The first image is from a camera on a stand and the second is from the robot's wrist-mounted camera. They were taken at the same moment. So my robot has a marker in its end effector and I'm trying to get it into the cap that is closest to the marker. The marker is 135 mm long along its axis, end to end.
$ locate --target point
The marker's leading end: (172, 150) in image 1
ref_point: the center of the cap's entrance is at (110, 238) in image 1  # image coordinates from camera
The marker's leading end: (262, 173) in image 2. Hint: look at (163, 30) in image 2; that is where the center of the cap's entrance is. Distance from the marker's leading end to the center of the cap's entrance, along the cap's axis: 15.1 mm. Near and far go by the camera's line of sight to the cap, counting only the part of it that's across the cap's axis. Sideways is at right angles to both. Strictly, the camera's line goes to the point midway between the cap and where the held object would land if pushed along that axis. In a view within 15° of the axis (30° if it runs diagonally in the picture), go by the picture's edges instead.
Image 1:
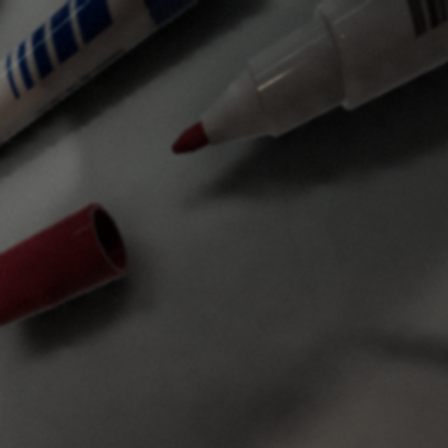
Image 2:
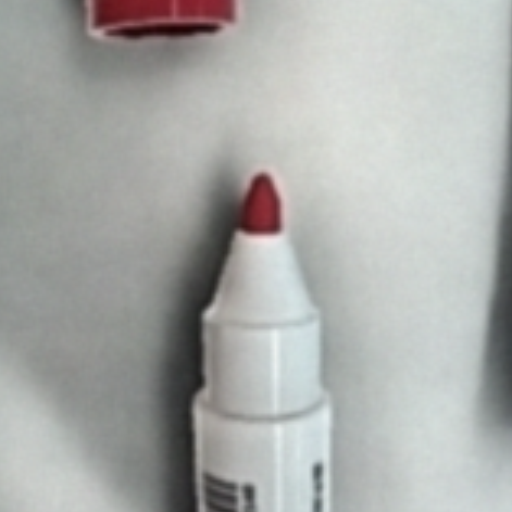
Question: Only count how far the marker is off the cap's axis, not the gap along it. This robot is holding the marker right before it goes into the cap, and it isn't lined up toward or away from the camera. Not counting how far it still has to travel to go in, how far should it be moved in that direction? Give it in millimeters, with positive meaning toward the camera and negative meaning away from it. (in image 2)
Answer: -2.6 mm
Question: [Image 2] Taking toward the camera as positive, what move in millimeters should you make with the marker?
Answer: -2.6 mm
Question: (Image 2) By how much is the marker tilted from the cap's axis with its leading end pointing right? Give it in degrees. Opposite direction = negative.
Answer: +2
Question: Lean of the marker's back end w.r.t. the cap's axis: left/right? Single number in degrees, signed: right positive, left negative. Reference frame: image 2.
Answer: -2
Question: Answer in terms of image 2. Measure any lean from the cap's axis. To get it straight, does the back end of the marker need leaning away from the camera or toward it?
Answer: Away from the camera
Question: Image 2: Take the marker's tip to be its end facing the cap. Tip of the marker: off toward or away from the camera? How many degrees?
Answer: Away, 2°
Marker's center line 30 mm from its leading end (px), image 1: (389, 27)
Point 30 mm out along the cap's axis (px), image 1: (286, 153)
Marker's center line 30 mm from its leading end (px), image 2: (262, 451)
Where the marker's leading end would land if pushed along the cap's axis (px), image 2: (261, 23)
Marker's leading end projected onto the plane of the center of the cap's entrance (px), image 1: (97, 192)
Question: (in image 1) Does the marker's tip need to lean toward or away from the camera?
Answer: It needs to lean toward the camera.
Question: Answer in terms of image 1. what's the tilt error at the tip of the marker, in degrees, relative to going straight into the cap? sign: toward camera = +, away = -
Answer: -3°
